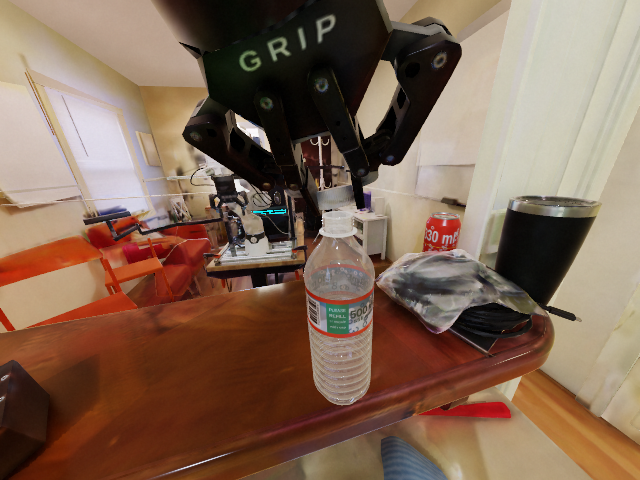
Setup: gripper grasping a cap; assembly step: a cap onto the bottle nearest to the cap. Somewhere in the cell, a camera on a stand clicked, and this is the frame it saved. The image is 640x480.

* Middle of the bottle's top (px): [337, 214]
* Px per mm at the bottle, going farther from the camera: 0.3
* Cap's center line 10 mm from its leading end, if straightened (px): [336, 193]
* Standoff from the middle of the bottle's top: 6.0 mm
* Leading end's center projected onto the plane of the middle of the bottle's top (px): [337, 212]
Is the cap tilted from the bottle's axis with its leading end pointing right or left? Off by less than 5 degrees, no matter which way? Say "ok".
Right
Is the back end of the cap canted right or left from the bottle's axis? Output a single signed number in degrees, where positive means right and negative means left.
-10
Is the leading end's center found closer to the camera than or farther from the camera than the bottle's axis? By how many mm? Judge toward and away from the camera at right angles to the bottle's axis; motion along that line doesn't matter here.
Can't tell exactly from this view: somewhere between 5.0 mm closer and 10.0 mm farther. A closer look or another angle would help.
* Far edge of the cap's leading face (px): [337, 203]
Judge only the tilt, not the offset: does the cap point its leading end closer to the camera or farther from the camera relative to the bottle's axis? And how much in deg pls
Closer, 3 degrees
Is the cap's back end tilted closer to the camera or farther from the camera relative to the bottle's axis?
Farther
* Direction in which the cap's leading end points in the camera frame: [0.22, 0.94, 0.28]
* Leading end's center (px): [337, 205]
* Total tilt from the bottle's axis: 10 degrees
